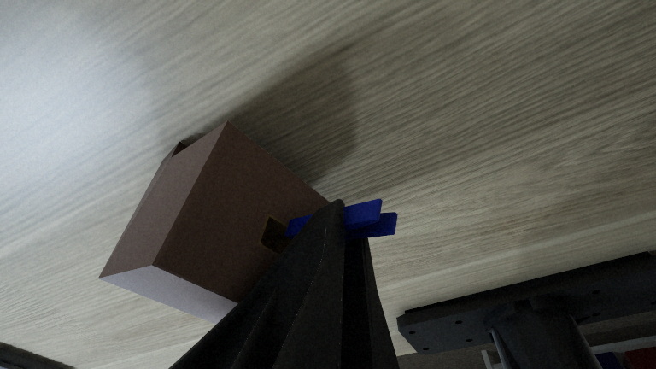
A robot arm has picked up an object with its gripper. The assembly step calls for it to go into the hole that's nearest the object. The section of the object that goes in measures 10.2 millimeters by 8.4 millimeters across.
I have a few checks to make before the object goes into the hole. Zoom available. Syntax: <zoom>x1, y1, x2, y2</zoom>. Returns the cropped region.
<zoom>240, 160, 380, 300</zoom>
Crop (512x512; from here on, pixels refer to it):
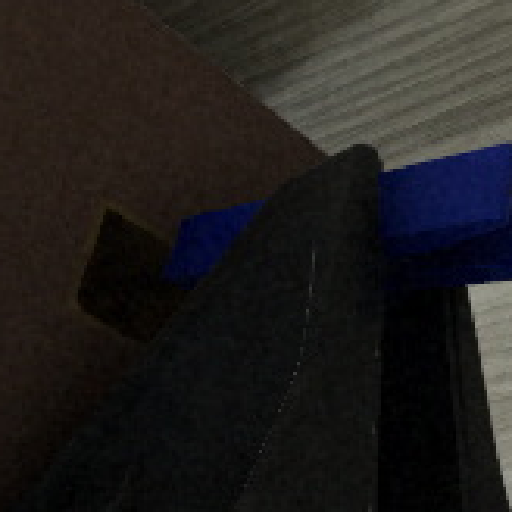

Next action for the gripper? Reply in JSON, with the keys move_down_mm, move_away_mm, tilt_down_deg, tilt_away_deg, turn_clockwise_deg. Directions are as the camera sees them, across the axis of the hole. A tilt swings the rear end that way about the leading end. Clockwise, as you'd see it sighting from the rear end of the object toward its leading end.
{"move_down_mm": 0.1, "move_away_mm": -6.6, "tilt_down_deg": -2, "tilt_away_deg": 2, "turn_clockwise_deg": 0}

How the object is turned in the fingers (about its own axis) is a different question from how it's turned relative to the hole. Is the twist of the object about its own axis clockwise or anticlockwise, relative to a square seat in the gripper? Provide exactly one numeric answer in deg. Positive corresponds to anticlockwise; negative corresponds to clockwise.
1.3

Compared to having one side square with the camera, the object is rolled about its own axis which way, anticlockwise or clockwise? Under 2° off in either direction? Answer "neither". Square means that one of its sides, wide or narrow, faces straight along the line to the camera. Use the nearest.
clockwise

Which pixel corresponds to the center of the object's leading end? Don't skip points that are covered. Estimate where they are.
(199, 267)

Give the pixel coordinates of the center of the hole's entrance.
(138, 283)

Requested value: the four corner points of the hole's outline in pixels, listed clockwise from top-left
(108, 204), (197, 264), (169, 362), (73, 305)

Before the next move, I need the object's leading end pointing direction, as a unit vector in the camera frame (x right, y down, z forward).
[-0.73, 0.21, 0.65]

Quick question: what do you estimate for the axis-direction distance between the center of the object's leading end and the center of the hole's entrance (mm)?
2.9 mm

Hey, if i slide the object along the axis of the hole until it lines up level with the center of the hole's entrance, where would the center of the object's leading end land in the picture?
(182, 272)

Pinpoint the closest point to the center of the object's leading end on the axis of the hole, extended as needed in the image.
(156, 279)
